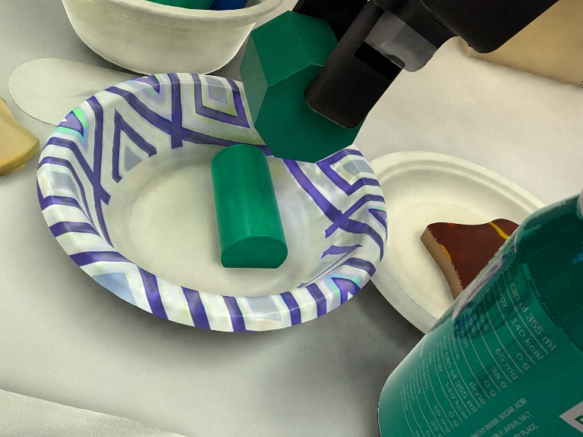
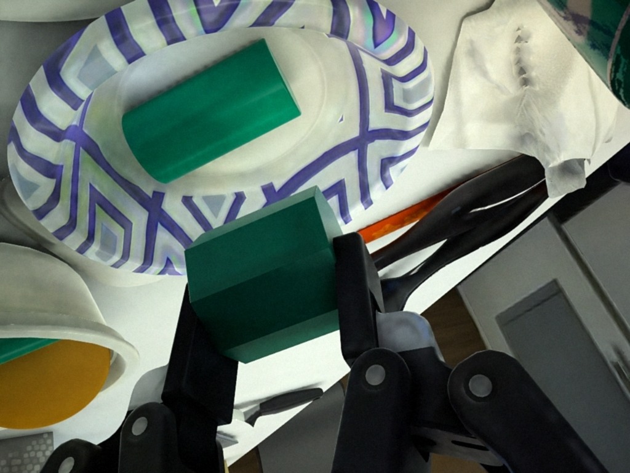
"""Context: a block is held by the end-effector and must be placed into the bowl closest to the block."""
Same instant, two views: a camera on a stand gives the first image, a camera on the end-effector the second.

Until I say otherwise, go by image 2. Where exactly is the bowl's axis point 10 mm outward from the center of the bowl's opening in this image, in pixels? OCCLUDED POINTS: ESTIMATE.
(256, 196)
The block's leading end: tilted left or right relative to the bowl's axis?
right
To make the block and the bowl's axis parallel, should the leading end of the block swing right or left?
left
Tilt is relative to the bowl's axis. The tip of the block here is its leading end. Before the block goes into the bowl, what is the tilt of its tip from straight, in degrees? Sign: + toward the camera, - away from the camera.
-3°
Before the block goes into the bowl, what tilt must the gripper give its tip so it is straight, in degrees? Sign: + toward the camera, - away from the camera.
+3°
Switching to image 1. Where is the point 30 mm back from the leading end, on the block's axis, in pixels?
(311, 62)
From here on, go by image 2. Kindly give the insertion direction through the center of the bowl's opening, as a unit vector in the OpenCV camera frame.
[-0.30, -0.84, 0.44]
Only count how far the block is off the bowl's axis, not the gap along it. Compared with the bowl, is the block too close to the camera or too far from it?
Too close
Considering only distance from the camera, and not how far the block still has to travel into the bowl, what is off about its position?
It is too close to the camera
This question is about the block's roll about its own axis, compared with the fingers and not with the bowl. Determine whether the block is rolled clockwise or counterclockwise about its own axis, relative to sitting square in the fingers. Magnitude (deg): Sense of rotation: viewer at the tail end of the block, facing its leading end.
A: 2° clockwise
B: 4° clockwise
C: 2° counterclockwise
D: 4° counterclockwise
A
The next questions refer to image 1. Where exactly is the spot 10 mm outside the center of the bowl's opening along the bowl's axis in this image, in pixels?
(235, 156)
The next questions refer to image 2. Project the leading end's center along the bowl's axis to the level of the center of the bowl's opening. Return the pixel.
(245, 148)
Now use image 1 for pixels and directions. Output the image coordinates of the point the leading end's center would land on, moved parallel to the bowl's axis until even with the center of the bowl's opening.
(265, 185)
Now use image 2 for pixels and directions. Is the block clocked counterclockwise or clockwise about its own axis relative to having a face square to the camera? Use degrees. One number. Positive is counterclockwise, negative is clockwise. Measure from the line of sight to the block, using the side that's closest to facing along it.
+17
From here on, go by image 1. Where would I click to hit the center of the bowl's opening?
(230, 174)
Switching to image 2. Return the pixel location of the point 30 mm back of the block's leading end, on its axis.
(288, 306)
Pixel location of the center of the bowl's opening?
(250, 175)
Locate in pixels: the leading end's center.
(268, 221)
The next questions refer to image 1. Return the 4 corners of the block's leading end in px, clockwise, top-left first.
(254, 97), (295, 105), (317, 164), (270, 157)
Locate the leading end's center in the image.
(284, 129)
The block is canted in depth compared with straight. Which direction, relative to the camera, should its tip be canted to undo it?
Away from the camera
